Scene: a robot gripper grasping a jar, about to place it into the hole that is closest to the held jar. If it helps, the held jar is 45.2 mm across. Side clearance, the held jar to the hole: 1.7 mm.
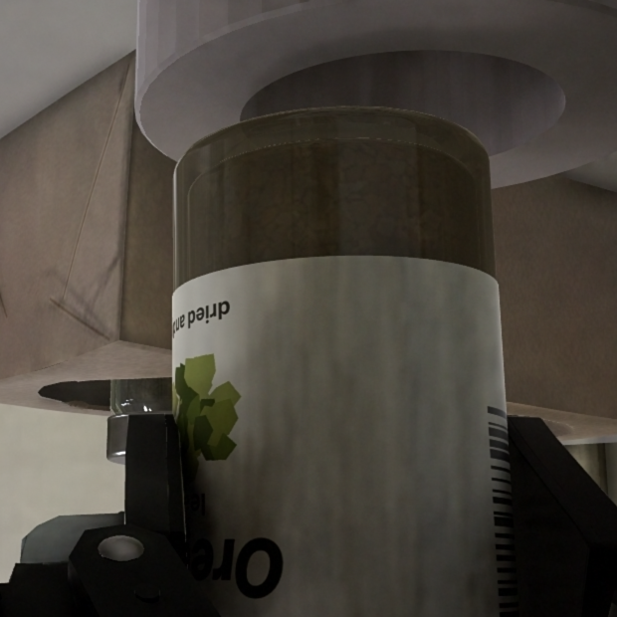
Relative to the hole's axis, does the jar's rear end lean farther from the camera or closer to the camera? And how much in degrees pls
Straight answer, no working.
Farther, 1°
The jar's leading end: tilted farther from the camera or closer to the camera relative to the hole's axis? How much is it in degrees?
Closer, 1°
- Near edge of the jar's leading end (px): (321, 101)
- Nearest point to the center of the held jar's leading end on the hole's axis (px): (398, 180)
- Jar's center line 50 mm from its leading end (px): (338, 505)
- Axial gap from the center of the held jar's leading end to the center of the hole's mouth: 10.1 mm
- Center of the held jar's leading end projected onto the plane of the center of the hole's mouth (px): (326, 94)
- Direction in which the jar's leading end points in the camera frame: [0.01, -0.98, 0.21]
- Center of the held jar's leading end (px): (327, 159)
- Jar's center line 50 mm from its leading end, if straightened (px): (329, 505)
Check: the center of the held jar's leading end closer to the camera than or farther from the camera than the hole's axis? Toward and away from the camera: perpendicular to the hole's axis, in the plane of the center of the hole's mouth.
Closer
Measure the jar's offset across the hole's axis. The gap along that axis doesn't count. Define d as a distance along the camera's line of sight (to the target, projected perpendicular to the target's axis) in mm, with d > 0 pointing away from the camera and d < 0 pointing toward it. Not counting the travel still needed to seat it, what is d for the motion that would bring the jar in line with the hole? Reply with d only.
10.9
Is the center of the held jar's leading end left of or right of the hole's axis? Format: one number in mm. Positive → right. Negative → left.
-10.4
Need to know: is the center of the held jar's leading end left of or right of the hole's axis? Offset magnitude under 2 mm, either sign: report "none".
Left
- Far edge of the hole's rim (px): (394, 171)
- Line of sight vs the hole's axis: 68°
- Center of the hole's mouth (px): (397, 118)
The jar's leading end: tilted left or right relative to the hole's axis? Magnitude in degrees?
Left, 1°
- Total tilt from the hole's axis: 1°
